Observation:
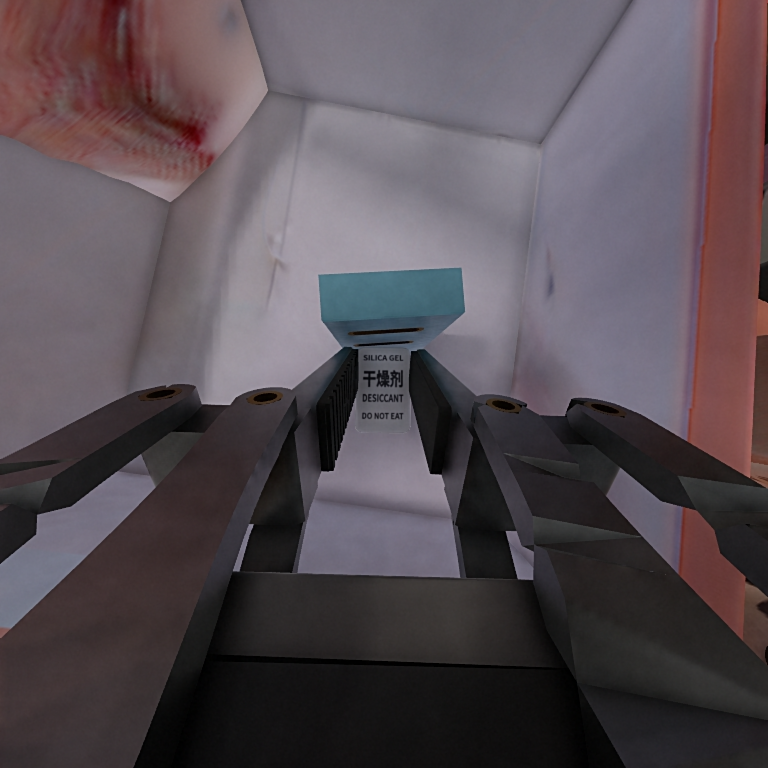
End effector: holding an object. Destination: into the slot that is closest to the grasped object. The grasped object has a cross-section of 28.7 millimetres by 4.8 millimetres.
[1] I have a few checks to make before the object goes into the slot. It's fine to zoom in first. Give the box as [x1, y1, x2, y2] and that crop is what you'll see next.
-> [300, 290, 460, 450]
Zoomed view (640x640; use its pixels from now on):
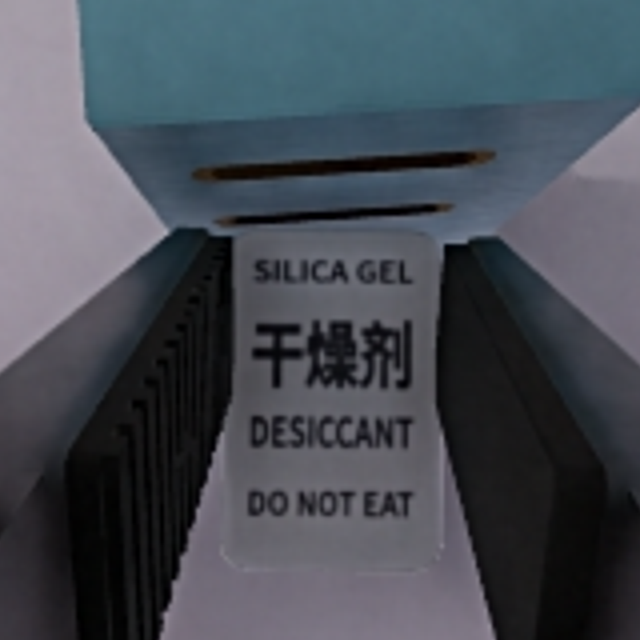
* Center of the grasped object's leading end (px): (334, 228)
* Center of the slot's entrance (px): (334, 215)
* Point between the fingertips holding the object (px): (336, 319)
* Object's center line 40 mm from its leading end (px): (330, 530)
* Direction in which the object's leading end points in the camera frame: [0.01, -0.99, 0.14]
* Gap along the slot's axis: 3 mm
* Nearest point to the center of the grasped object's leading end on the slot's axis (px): (336, 236)
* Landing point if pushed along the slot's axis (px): (332, 206)
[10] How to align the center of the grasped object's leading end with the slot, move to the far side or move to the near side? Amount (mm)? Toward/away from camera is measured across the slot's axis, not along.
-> Unclear from this view: probably between 3 mm to the near side and 9 mm to the far side. A closer look or another angle would help.
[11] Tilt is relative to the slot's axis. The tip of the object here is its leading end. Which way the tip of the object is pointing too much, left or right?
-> It points too much to the right.
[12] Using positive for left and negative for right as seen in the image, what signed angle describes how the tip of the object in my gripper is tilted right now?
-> -4.9°
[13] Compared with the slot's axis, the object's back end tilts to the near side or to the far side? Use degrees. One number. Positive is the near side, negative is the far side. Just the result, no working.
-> 6.9
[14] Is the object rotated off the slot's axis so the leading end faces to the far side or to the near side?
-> Far side
